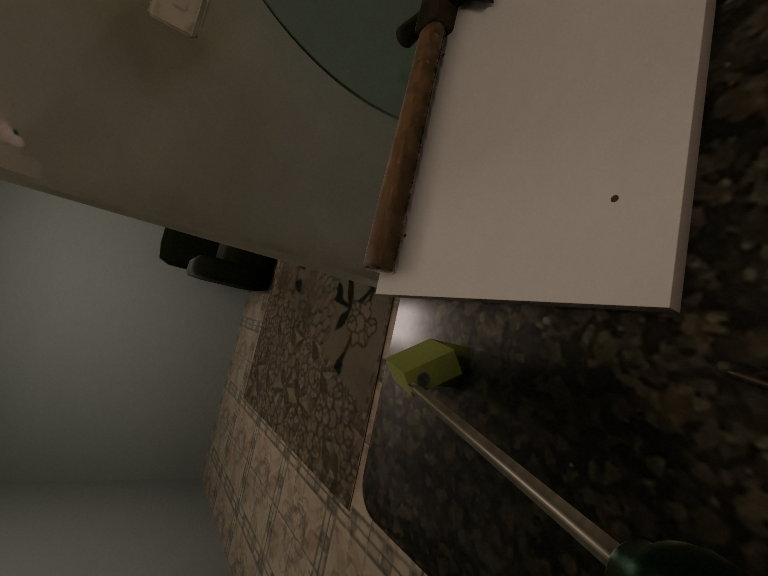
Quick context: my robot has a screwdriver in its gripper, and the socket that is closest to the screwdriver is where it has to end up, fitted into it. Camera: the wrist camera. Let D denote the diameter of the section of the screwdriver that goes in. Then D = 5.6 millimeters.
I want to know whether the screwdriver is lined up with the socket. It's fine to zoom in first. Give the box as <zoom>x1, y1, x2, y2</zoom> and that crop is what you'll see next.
<zoom>360, 340, 460, 440</zoom>
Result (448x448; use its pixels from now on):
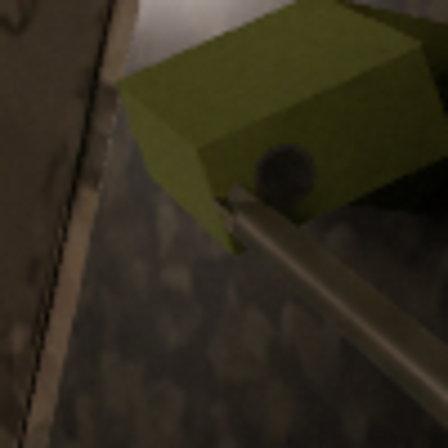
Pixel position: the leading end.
(228, 202)
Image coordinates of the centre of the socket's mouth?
(285, 175)
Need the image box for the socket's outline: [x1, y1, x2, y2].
[260, 149, 310, 201]
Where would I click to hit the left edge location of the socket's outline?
(260, 177)
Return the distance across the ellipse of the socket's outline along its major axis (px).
54
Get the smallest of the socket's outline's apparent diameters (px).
48
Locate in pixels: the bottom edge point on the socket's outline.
(285, 201)
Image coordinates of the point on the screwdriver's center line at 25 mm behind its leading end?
(304, 265)
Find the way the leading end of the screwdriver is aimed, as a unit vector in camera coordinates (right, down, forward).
[-0.26, -0.03, 0.96]
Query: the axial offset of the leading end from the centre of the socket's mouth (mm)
0.8
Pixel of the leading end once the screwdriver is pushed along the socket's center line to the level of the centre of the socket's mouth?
(226, 200)
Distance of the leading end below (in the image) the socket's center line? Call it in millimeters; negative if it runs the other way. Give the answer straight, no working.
2.6
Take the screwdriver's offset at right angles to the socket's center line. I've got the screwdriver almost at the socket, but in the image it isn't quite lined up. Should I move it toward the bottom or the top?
top
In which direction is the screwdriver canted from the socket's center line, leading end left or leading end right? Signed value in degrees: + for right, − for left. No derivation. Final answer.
0
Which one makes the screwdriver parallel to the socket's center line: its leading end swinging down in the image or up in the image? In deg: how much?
1° up
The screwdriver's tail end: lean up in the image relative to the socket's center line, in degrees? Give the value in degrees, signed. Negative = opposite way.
1
